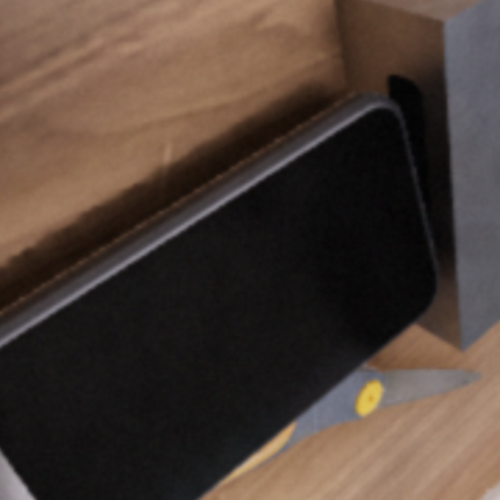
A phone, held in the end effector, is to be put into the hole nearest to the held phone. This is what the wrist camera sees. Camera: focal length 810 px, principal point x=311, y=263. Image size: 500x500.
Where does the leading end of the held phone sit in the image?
x=415, y=195
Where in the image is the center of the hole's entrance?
x=414, y=195
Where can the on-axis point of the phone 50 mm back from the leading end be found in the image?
x=288, y=287
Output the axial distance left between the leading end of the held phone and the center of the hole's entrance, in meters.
0.0019 m
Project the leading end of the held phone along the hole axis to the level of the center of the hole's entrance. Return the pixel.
x=419, y=192
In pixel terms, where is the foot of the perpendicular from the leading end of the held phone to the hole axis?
x=409, y=199
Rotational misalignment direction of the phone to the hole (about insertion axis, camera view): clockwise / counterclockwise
counterclockwise
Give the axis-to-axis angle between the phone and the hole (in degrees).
1 degree
